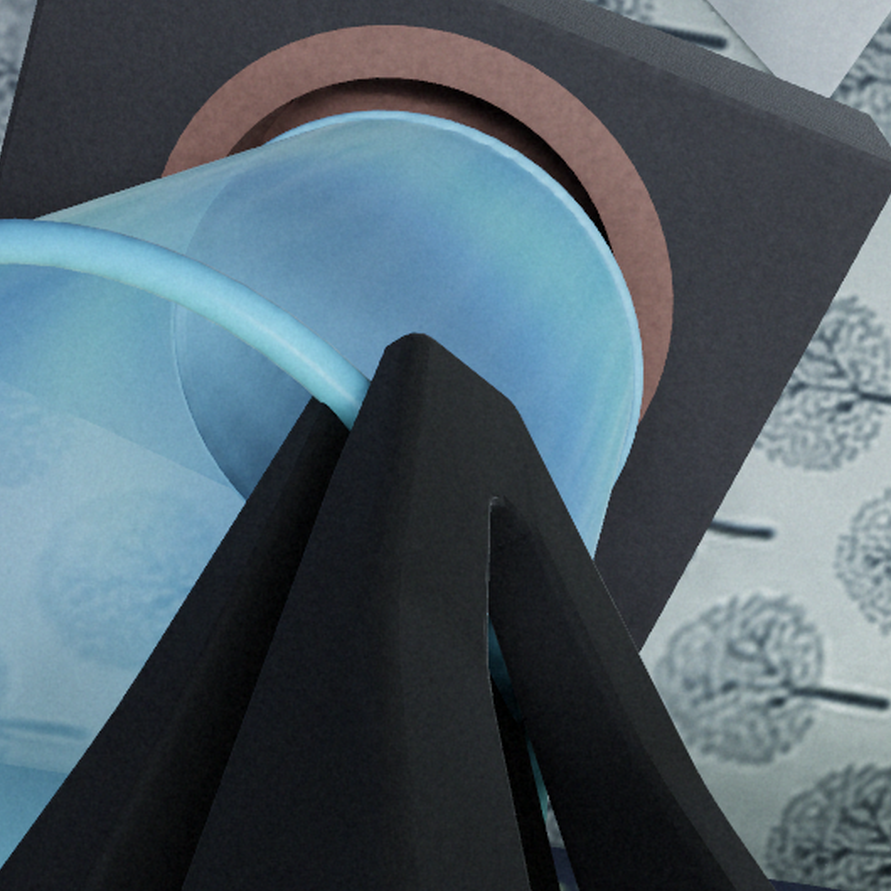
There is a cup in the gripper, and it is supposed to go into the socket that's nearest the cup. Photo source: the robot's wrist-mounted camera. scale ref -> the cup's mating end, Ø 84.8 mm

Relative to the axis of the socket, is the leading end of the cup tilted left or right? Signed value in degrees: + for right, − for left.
4
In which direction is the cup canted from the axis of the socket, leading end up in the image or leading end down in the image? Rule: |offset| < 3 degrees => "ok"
Down
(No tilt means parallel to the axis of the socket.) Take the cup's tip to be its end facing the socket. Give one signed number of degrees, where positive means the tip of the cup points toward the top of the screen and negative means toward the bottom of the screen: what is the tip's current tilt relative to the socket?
-5
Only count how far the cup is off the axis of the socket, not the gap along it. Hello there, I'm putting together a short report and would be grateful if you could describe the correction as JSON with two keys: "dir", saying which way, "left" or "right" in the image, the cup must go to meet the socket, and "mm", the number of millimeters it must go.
{"dir": "left", "mm": 7.0}
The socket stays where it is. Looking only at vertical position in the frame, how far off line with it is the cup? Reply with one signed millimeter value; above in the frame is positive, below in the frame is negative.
+1.2 mm
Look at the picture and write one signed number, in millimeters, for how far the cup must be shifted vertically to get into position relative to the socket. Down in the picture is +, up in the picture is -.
+1.2 mm
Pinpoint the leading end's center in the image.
[394, 353]
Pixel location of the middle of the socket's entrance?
[396, 294]
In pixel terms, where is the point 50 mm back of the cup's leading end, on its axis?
[274, 478]
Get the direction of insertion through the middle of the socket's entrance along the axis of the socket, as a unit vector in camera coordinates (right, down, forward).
[0.24, -0.27, 0.93]
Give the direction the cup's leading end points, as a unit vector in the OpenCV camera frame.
[0.31, -0.19, 0.93]
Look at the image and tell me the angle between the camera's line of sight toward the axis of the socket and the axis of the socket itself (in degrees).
26 degrees
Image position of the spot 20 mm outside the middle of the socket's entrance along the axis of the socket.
[369, 334]
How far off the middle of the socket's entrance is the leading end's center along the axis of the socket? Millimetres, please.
29.7 mm
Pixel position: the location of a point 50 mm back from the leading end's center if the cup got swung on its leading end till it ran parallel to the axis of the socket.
[301, 510]
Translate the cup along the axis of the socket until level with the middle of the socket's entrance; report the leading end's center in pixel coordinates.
[430, 291]
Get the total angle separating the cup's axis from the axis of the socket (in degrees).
6 degrees
